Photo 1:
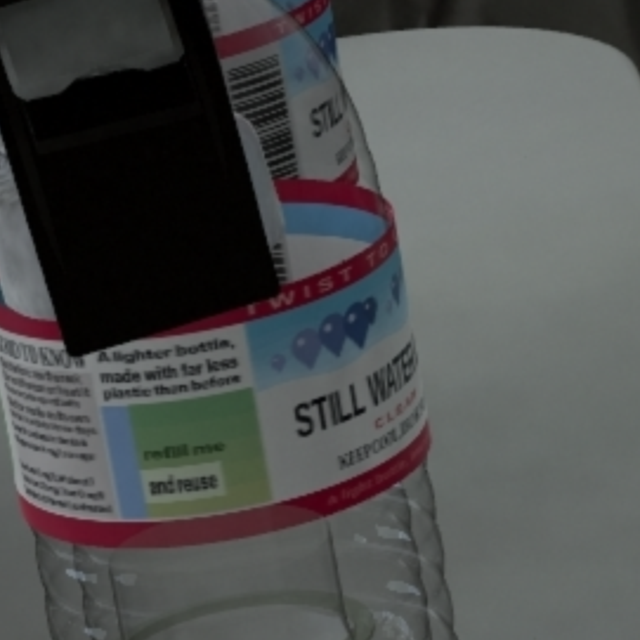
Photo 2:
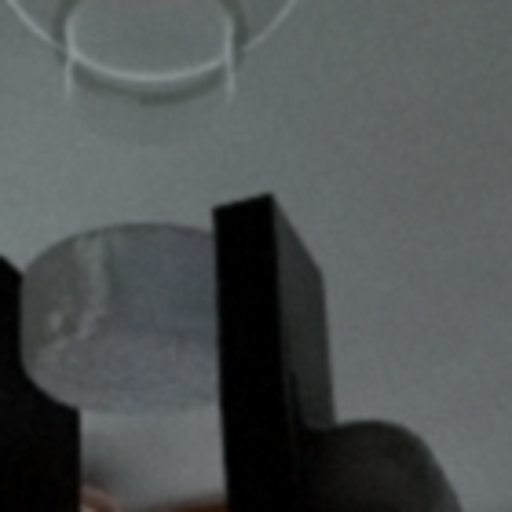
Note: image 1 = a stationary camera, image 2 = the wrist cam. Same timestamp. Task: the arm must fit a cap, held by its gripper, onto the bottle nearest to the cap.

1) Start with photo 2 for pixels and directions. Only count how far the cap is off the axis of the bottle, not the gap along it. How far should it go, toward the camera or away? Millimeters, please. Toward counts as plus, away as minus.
+2.3 mm
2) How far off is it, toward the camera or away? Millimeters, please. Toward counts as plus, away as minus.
-2.3 mm
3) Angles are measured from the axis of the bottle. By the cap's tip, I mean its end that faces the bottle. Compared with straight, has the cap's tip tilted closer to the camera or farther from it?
Closer to the camera.
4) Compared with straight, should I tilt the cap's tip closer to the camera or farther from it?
Farther from the camera.
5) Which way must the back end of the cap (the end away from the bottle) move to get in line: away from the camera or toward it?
Toward it
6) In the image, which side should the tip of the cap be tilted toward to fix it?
Right
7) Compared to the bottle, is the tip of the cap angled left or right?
Left.
